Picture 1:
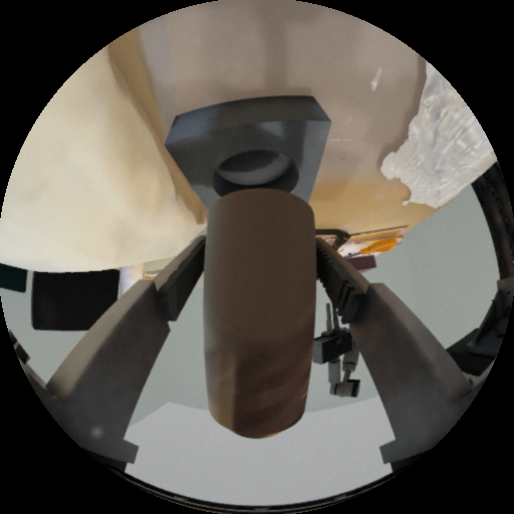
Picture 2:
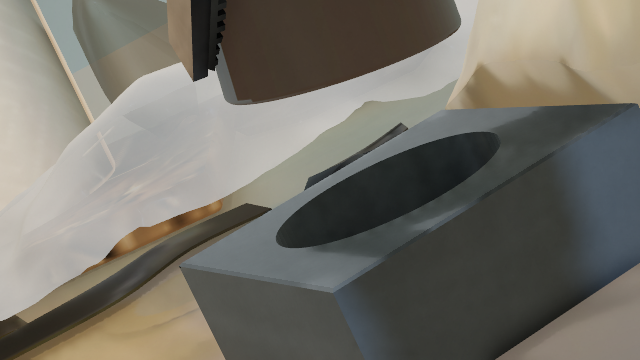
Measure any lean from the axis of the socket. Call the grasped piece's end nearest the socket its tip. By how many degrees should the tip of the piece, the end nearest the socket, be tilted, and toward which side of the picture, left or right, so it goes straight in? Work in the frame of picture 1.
7° to the left
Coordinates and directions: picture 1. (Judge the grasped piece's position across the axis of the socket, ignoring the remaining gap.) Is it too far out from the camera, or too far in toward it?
Too far in toward the camera, 8.7 mm.
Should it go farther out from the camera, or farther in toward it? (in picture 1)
Farther out from the camera, 8.7 mm.
